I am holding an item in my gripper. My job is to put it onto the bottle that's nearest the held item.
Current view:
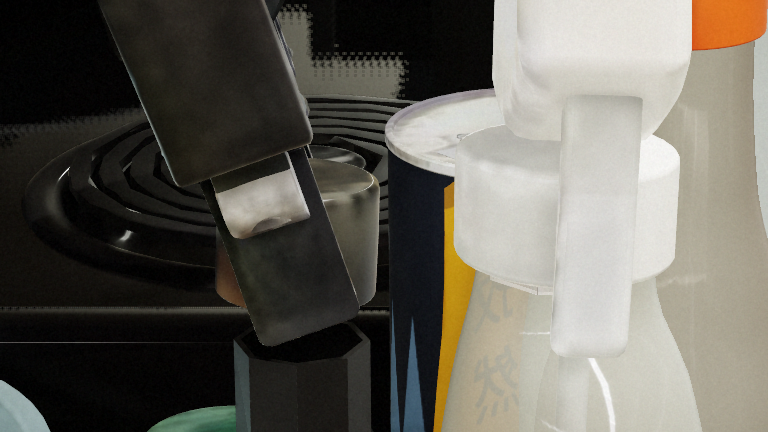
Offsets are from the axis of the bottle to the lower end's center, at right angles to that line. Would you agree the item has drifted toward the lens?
No
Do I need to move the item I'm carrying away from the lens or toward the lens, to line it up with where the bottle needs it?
I need to move it toward the lens.
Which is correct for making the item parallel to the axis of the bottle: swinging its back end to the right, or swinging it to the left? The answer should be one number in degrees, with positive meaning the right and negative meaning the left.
-3.9
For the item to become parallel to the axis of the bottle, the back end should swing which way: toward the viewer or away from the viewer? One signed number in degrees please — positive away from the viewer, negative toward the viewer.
-1.4
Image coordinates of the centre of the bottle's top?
x=300, y=339
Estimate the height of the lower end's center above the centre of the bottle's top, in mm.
7.9 mm
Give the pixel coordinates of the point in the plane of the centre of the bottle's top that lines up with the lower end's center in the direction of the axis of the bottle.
x=295, y=325
